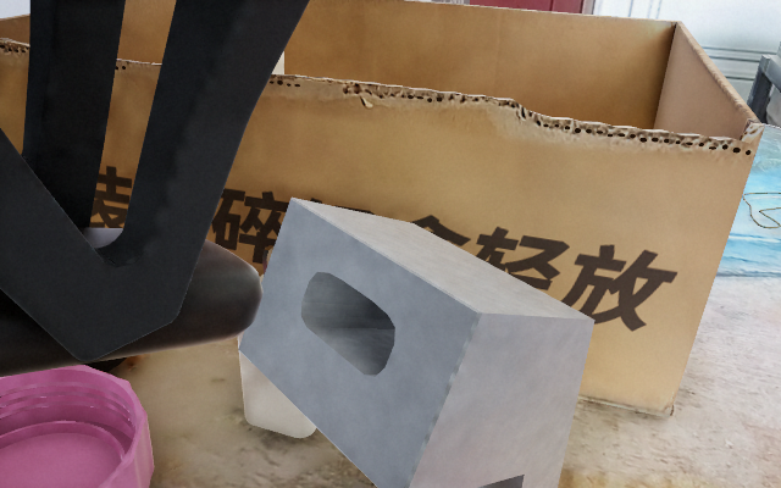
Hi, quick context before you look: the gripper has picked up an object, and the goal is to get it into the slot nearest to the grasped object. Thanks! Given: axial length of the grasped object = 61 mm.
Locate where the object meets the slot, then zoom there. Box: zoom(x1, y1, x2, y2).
zoom(90, 150, 410, 470)
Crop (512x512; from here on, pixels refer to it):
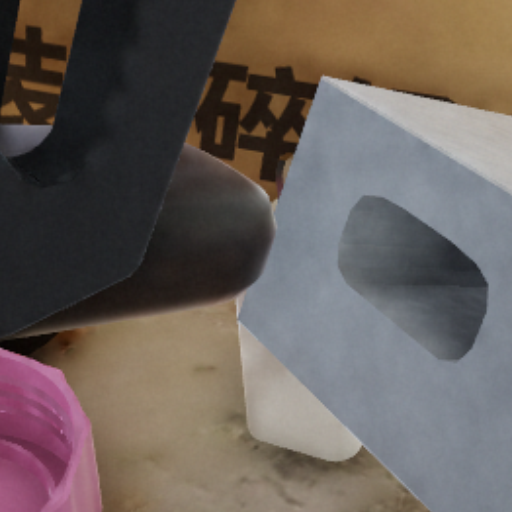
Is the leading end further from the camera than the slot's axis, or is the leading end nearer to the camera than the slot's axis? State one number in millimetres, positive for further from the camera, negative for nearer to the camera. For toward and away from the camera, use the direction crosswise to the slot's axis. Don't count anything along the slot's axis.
0
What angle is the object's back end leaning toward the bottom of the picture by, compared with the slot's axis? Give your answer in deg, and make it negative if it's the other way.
6.8
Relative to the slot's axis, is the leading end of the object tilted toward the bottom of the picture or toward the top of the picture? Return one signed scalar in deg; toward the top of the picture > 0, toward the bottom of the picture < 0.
6.8
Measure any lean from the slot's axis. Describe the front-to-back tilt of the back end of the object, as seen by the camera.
Leaning toward the camera
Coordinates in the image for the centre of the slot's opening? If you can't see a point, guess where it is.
(408, 272)
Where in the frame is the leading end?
(233, 206)
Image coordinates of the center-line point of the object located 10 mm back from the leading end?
(163, 211)
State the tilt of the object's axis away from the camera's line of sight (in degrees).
48.5
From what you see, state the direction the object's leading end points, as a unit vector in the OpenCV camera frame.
[0.57, 0.00, 0.82]
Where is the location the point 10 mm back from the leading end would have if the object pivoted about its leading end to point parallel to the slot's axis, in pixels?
(157, 200)
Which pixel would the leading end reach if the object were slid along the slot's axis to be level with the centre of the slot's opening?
(413, 222)
